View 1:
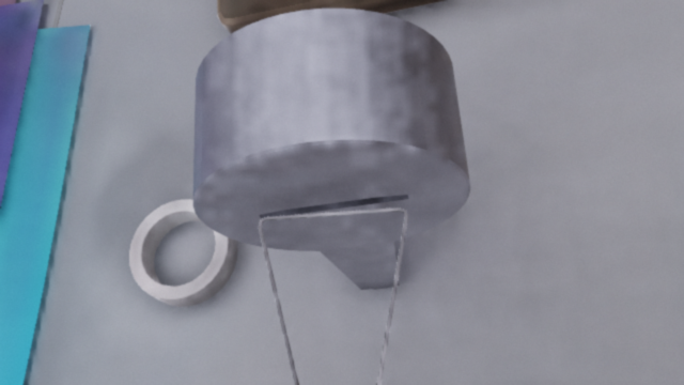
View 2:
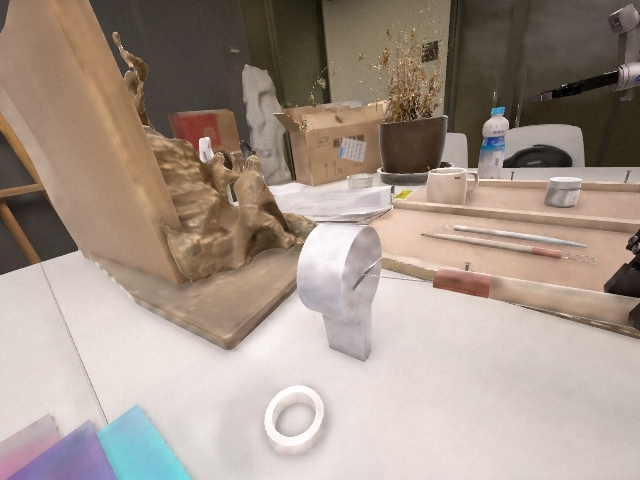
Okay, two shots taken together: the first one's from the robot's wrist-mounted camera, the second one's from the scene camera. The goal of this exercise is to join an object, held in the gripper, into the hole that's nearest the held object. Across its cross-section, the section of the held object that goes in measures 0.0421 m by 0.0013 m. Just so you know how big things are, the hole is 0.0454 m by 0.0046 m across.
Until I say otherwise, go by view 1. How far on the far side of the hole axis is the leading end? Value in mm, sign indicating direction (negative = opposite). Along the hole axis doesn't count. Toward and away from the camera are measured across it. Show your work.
View 1: leading end at (332, 211), hole at (332, 206)
View 2: leading end at (371, 265), hole at (364, 274)
Let g be the gap along the axis, d the offset away from view 1's camera, and s the offset to the right in view 1
s ≈ -0.1 mm
In view 1 it looks 1.5 mm out along the axis: 0.92 g + 0.38 d = 1.5
In view 2 it looks -8.9 mm across the axis (down is positive): 0.92 d - 0.39 s = -8.9
Solving: g = 5.6 mm, d = -9.7 mm
Final answer: -9.7
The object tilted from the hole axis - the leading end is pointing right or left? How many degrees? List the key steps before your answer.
Leading end at (332, 211)
30 mm back along its center line: (337, 316)
If it were straight, that would be at (339, 317)
The difference has a component of 2.0 px left
At about 3.79 px/mm, that's 2.0 / 3.79 = 0.5 mm
Its rear end leans asin(0.5 / 30) = 1° that way, so its leading end points right
Final answer: 1° right
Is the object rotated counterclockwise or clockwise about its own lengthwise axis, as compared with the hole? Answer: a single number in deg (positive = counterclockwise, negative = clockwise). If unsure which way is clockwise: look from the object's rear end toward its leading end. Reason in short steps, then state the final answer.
Across its leading end, its midline runs from (260, 216) to (405, 207)
Matched to the hole, that would run from (262, 220) to (405, 203)
So it's rolled about 8° clockwise
Final answer: -8
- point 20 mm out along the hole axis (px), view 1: (336, 271)
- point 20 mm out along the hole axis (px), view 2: (387, 279)
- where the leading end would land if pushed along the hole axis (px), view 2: (365, 263)
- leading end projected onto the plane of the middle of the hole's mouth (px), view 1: (331, 193)
